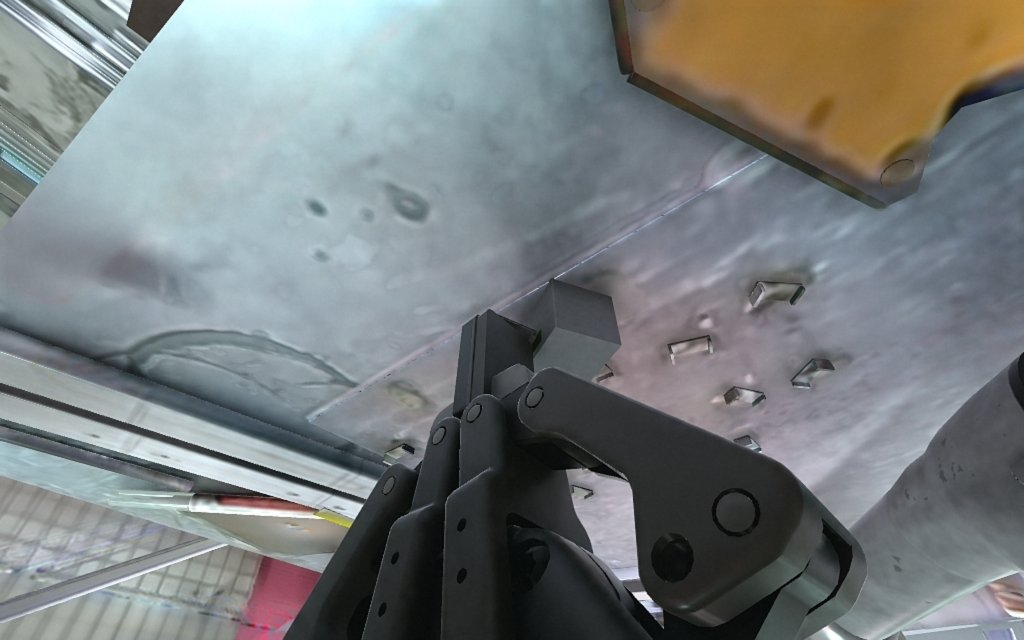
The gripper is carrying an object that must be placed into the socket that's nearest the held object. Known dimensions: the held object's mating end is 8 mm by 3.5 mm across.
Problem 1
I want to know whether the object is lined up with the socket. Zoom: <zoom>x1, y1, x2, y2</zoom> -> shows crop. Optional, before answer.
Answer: <zoom>460, 270, 560, 370</zoom>
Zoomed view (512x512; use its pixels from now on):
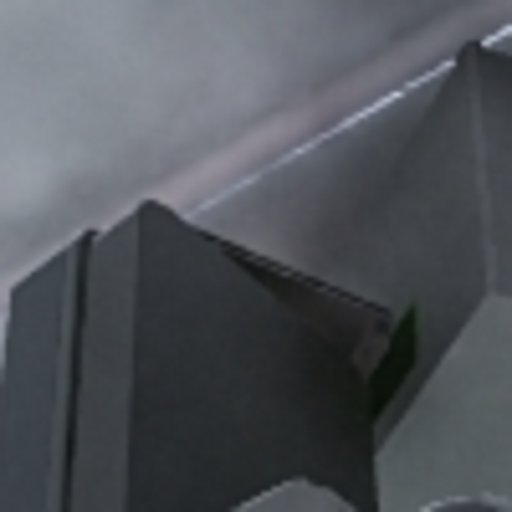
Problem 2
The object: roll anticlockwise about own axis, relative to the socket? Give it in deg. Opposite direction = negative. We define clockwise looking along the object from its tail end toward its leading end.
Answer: 8.9
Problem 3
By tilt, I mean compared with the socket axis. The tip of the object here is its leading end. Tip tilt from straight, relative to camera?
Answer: 5.3° toward the camera.
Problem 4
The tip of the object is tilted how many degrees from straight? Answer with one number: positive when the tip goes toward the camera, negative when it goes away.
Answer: +5.3°
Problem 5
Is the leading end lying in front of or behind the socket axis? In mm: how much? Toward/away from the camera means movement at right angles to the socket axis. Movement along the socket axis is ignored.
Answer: 3.5 mm in front
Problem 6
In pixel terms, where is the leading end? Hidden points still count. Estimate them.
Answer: (367, 368)
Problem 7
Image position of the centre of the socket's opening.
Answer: (385, 375)
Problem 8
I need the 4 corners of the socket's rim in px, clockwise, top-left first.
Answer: (413, 301), (416, 360), (358, 447), (356, 389)
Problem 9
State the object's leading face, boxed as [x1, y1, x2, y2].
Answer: [339, 309, 395, 427]
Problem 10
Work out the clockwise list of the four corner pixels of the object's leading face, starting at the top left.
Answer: (395, 309), (393, 341), (339, 427), (342, 394)
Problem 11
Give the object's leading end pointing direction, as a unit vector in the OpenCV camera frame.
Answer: [0.91, 0.39, 0.17]
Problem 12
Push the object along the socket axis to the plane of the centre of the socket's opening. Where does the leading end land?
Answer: (402, 378)
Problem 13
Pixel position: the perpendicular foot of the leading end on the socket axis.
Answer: (350, 366)
